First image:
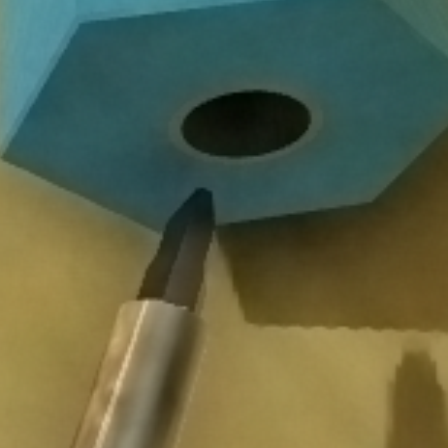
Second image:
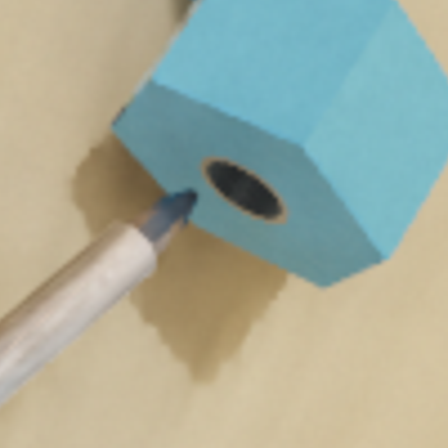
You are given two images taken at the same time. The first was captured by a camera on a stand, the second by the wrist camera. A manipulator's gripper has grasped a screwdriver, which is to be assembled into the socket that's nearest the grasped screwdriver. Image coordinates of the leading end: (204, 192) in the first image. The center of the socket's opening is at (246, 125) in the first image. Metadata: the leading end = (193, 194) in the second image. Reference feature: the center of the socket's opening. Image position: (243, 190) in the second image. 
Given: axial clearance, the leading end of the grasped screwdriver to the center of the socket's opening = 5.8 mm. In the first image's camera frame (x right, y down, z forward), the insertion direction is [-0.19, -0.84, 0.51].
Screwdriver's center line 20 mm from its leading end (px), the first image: (151, 361)
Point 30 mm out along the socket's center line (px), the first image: (276, 387)
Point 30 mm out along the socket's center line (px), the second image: (145, 339)
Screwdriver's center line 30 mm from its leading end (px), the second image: (71, 300)
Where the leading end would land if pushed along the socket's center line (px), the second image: (212, 166)
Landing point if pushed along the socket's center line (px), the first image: (200, 146)

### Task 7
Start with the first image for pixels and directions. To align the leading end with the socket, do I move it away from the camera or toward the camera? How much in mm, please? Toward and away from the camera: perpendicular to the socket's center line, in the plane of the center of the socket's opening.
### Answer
Toward, 4 mm

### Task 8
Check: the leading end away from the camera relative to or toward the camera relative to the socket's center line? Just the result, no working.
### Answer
Away

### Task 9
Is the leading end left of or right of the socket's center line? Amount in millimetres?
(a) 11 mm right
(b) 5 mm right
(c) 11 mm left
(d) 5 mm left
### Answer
d

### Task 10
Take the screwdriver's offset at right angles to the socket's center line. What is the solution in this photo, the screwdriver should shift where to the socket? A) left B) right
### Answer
B

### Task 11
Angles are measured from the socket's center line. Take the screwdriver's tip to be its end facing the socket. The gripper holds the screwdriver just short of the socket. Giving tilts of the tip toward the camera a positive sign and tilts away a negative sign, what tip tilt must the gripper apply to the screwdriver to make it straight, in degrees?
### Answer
+3°

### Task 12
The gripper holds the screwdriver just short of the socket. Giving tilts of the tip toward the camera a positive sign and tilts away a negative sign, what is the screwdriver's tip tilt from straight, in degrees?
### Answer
-3°

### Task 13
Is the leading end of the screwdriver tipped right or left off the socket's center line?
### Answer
Right

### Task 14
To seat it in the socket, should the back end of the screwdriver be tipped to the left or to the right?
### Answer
right
